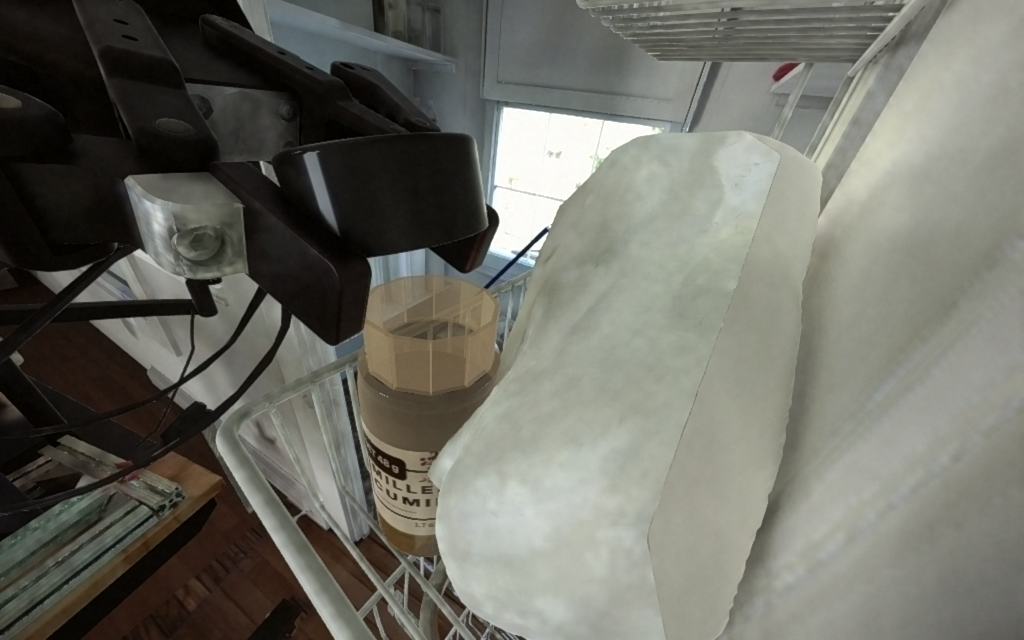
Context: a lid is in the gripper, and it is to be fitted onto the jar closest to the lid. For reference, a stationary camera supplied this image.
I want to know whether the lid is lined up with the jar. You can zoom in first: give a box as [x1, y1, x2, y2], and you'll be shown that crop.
[190, 100, 580, 490]
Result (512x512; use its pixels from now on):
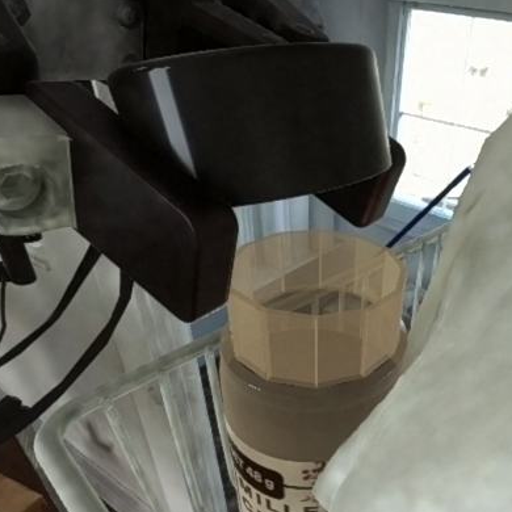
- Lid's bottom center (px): (279, 179)
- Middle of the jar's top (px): (317, 265)
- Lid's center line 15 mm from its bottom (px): (258, 95)
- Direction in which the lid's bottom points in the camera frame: [0.12, 0.90, 0.41]
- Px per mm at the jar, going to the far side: 2.4
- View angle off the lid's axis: 82°
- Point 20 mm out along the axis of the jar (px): (317, 174)
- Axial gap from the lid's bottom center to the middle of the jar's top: 17 mm
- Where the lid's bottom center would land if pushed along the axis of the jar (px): (283, 258)
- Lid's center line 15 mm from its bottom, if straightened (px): (275, 96)
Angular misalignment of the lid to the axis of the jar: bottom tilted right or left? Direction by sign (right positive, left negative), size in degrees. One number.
12
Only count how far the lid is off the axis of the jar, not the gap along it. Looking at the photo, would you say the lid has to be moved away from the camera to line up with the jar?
No
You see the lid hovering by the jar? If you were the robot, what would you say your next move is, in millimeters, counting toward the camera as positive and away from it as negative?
+3 mm
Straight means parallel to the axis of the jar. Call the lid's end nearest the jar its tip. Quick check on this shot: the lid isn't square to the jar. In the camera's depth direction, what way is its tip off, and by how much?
Toward the camera, 11°
